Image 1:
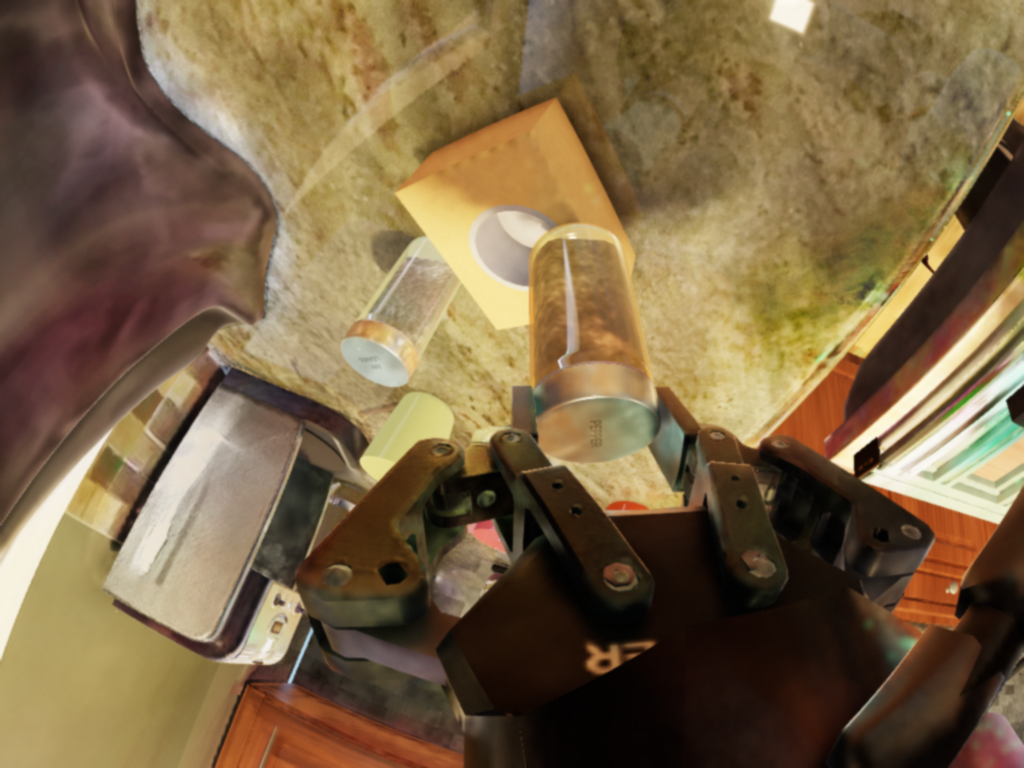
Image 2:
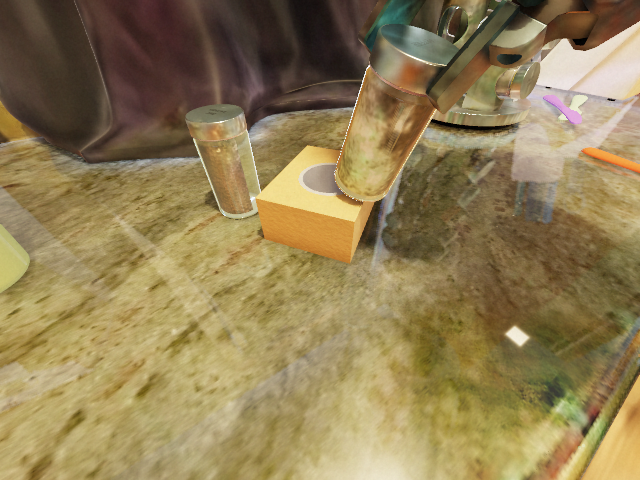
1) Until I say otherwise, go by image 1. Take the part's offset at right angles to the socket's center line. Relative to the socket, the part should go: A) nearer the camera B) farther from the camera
B

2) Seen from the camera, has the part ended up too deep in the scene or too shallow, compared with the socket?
Too shallow

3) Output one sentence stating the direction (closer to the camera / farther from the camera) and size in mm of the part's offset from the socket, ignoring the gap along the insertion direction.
The part is 14.8 mm closer to the camera.

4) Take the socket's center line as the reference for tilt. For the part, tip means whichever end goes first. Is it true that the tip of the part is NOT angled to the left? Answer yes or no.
no

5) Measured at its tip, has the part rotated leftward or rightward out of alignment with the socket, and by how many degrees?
Leftward, 16°

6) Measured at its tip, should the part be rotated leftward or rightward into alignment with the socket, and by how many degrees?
Rightward, 16°

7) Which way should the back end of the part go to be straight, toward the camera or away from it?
Away from the camera, by 6°.

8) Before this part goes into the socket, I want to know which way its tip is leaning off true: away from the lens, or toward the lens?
Away from the lens

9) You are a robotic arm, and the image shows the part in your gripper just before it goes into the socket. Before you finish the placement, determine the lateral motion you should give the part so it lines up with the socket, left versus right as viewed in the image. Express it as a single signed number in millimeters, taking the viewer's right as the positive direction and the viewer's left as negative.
-26.1 mm

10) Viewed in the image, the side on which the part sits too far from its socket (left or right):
Right
